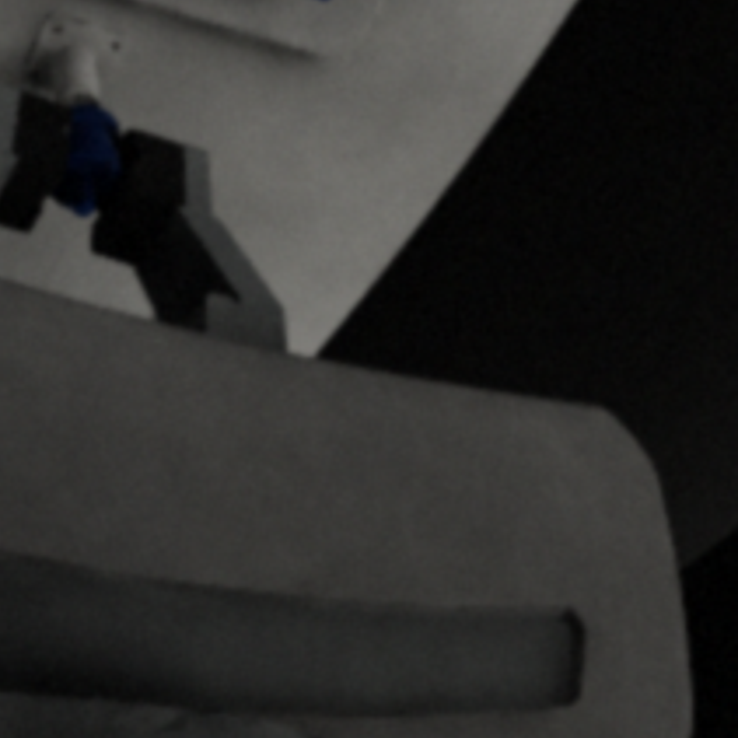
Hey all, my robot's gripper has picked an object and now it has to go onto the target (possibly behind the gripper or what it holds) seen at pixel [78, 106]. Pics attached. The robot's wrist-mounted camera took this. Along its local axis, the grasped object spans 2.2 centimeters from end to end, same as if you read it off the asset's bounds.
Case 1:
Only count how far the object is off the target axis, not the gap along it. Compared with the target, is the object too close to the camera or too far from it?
Too close
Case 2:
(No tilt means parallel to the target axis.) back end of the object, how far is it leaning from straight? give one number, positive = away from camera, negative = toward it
-4°
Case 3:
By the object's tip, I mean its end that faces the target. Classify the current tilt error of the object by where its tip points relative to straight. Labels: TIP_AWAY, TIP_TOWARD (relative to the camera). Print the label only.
TIP_AWAY
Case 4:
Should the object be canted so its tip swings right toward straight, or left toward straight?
Left
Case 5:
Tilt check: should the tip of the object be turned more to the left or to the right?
left
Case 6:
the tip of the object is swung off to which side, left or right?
right
